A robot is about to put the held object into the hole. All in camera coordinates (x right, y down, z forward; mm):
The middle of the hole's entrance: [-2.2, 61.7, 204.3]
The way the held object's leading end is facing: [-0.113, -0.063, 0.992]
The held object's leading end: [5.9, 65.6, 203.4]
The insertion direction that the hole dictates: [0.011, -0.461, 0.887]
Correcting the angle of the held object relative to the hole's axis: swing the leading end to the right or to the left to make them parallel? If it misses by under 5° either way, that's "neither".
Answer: right
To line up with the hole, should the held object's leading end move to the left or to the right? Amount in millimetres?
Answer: left, 8.1 mm
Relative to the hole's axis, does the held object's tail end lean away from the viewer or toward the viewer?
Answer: toward
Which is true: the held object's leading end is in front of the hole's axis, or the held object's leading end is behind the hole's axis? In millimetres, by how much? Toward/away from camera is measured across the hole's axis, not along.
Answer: behind, 3.0 mm
